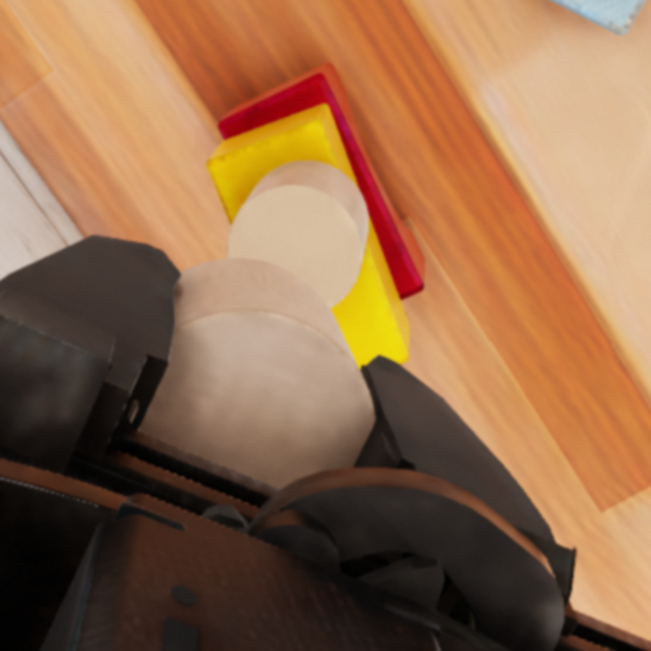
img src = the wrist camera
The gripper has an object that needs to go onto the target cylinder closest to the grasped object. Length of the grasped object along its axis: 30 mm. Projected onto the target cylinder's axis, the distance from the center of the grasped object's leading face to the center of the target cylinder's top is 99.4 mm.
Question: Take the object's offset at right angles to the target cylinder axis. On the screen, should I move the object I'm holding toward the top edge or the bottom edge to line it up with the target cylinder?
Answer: bottom

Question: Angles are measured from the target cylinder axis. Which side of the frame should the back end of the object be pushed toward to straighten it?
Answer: Left

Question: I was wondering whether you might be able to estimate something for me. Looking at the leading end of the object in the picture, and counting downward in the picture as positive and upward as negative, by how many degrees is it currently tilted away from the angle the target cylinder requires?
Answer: +3°
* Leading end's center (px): (235, 366)
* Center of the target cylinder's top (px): (294, 252)
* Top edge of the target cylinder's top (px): (293, 183)
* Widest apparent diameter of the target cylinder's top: 137 px
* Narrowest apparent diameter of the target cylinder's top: 133 px
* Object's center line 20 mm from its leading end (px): (241, 412)
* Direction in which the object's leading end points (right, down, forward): [-0.10, -0.30, 0.95]
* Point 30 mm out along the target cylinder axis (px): (277, 291)
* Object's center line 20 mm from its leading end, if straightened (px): (211, 421)
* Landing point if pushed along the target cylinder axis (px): (305, 209)
